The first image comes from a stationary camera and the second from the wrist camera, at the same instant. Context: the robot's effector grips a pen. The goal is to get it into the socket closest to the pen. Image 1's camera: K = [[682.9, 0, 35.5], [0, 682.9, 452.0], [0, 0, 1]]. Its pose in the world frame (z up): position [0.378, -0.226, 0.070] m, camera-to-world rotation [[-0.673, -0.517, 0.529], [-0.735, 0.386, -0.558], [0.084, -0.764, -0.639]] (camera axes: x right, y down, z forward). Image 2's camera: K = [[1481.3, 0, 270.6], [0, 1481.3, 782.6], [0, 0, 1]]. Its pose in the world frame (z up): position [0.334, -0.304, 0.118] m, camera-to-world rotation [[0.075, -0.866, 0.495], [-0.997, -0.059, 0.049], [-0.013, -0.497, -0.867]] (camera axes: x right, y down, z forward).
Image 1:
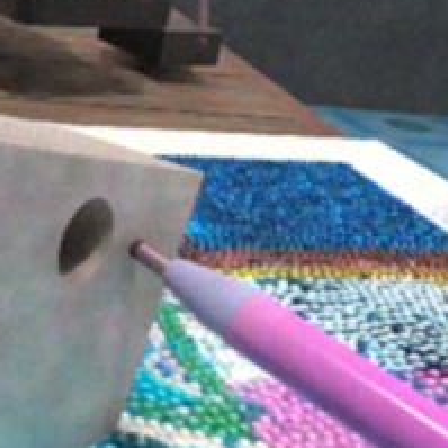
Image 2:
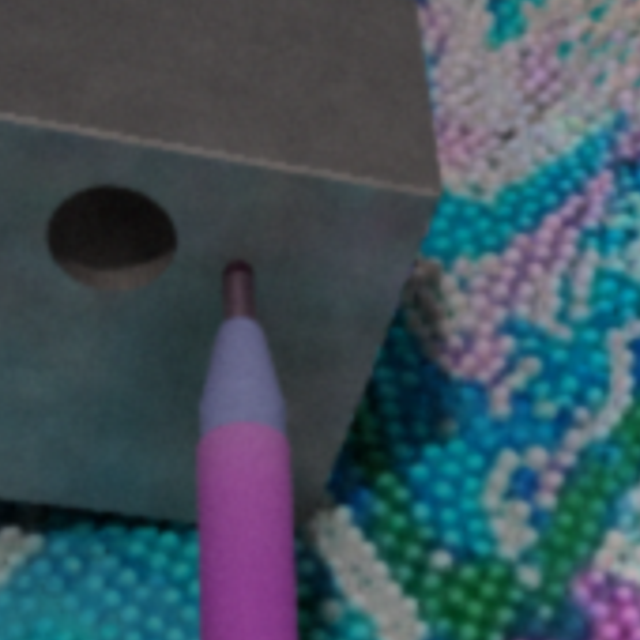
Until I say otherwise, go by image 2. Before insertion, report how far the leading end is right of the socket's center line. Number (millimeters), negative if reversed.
10
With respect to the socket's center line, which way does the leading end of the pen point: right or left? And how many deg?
0 deg
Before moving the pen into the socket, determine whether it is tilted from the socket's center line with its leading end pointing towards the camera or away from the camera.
towards
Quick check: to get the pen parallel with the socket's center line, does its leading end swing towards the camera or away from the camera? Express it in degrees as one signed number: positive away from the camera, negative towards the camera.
11
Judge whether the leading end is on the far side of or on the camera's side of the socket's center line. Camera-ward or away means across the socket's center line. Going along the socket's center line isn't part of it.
far side
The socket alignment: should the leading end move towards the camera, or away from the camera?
towards
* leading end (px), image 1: [133, 246]
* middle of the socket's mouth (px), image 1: [86, 243]
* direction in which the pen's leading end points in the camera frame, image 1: [-0.72, -0.61, 0.34]
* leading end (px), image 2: [238, 269]
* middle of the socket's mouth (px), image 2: [112, 240]
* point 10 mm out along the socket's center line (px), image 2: [109, 331]
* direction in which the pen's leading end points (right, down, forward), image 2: [-0.03, -0.95, 0.33]
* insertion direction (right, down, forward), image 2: [-0.04, -0.87, 0.50]
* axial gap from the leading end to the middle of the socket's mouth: 0 mm
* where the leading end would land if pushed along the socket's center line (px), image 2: [238, 265]
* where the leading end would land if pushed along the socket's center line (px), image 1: [130, 245]
